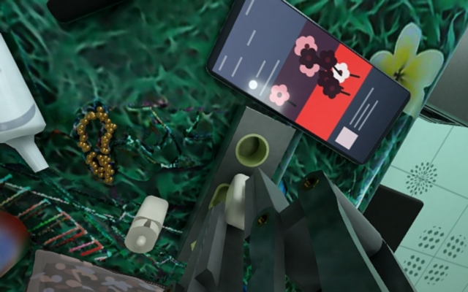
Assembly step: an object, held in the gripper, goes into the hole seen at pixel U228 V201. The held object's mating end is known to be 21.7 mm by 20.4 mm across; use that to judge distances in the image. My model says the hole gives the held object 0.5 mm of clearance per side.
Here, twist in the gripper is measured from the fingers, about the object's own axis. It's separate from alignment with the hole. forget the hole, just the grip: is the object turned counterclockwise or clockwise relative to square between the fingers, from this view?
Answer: counterclockwise

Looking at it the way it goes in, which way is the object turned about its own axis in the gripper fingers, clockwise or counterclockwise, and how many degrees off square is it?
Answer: 23° counterclockwise

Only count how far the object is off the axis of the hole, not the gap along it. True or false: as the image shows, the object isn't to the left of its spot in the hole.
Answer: True

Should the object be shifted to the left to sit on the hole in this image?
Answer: Yes

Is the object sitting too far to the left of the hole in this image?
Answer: No

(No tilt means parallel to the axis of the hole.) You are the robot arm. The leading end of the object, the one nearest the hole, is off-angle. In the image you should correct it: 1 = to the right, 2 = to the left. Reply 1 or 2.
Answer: 2

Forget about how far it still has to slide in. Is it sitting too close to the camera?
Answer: Yes

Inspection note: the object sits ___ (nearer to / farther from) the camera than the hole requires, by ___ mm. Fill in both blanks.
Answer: Nearer to, 8 mm

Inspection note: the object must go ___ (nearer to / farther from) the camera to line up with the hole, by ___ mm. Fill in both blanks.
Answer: Farther from, 8 mm
